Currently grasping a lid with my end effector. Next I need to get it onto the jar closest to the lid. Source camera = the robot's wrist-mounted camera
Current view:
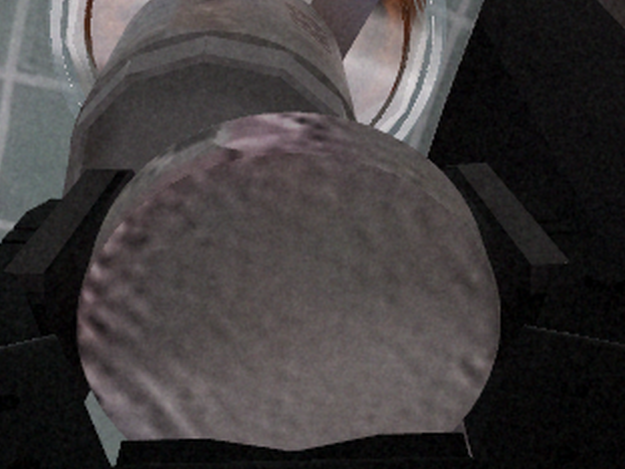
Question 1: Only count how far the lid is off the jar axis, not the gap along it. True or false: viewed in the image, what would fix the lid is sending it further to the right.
False
